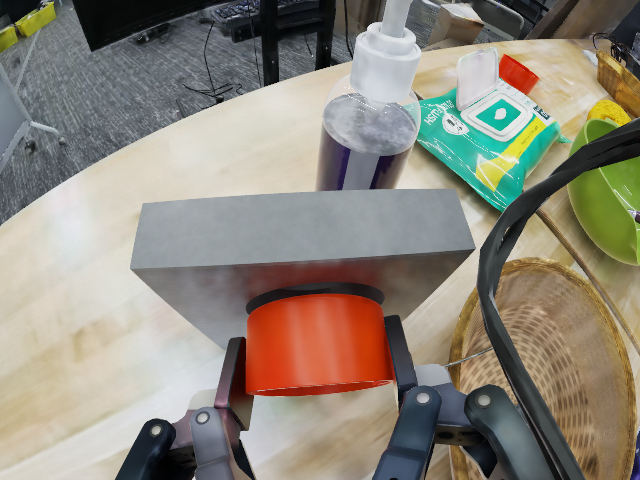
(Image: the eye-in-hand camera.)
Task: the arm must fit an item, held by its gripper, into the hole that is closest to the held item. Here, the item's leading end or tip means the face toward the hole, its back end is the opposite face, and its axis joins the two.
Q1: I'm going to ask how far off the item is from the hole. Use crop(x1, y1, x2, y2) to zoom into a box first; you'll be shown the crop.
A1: crop(210, 180, 440, 410)
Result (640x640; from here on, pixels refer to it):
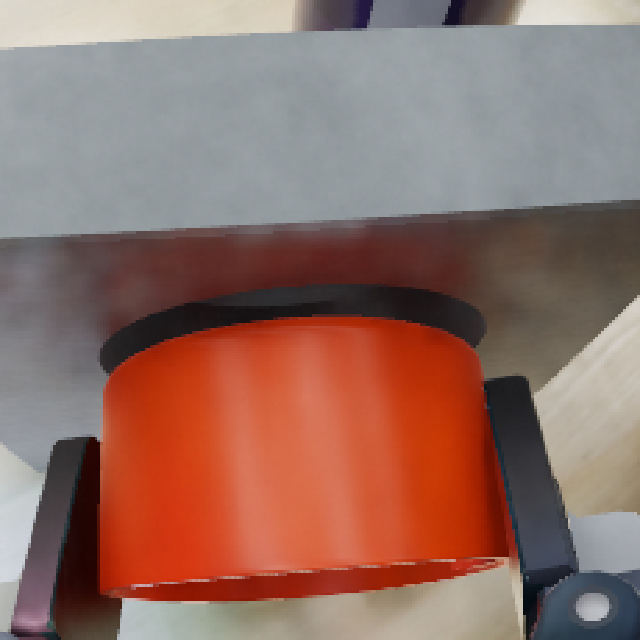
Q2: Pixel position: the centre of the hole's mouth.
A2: (294, 356)
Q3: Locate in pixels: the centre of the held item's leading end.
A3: (292, 378)
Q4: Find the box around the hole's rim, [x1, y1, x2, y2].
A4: [100, 284, 486, 404]
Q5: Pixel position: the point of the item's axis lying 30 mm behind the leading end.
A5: (307, 564)
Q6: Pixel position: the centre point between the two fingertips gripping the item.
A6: (297, 438)
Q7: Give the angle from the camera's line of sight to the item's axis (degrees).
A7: 73.1 degrees
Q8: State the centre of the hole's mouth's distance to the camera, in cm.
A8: 14.6 cm
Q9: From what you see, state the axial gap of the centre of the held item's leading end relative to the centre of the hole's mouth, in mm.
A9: 3.5 mm
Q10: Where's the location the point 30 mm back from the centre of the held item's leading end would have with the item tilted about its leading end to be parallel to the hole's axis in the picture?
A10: (309, 565)
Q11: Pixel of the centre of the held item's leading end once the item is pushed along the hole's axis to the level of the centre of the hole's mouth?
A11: (290, 357)
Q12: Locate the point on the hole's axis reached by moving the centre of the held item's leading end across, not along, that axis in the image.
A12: (295, 376)
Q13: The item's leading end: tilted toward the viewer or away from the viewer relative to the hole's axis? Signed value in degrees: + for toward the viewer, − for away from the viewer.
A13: -1.4
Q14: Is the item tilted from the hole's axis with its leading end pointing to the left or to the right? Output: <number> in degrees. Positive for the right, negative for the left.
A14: 0.5
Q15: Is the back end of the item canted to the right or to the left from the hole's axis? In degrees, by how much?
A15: Left, 0.5 degrees
